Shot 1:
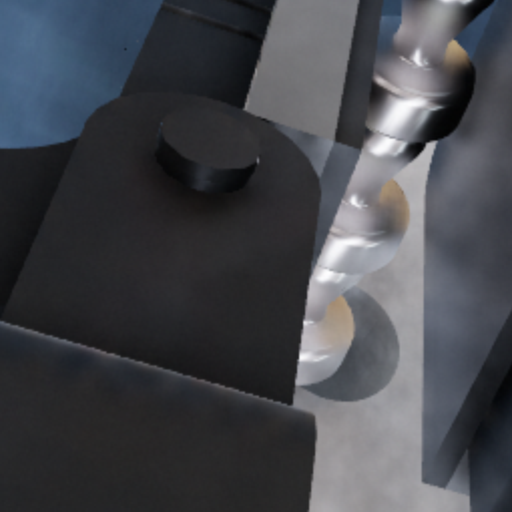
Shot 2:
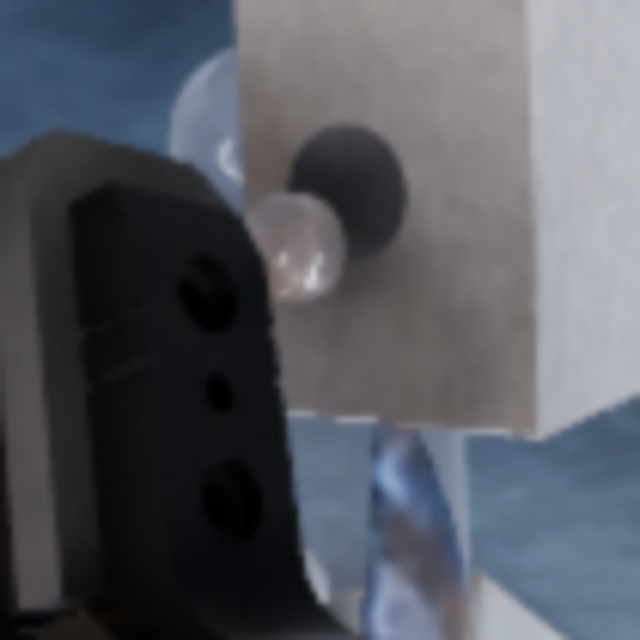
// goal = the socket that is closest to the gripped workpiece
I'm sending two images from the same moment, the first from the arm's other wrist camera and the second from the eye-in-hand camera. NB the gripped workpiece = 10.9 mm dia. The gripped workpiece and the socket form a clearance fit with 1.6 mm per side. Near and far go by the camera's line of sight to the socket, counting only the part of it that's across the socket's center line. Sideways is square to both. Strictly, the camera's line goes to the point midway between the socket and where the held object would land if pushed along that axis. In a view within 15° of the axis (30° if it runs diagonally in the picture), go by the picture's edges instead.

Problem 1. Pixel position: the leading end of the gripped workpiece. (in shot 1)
(287, 342)

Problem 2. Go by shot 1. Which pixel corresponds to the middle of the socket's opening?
(333, 337)

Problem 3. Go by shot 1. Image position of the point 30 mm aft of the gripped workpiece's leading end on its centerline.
(389, 113)

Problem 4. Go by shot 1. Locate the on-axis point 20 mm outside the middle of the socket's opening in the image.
(410, 227)

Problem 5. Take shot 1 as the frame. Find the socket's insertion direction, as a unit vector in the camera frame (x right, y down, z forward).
[-0.33, 0.56, 0.76]

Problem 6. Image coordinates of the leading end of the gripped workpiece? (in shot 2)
(306, 248)

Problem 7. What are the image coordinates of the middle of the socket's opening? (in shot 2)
(346, 193)

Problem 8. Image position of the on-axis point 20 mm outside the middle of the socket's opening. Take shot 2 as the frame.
(230, 207)

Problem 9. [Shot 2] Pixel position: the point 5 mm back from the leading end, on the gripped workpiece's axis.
(273, 247)

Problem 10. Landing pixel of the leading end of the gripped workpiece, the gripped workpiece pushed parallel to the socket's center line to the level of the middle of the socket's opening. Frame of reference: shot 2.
(320, 246)

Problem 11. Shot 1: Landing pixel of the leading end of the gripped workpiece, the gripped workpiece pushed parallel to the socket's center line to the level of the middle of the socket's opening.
(279, 355)

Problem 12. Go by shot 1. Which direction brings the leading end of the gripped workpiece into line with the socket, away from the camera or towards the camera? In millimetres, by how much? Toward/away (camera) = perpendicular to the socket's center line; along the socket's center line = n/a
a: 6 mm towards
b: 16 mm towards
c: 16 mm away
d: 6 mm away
d

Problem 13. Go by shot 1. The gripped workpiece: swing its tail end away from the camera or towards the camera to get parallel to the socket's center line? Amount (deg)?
Towards, 7°

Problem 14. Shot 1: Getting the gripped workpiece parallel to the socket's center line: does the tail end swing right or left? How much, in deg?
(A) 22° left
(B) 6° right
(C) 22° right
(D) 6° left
B

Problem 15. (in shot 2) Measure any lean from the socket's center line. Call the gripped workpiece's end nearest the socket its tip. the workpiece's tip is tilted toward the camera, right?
yes

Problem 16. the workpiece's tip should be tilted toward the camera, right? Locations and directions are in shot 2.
no
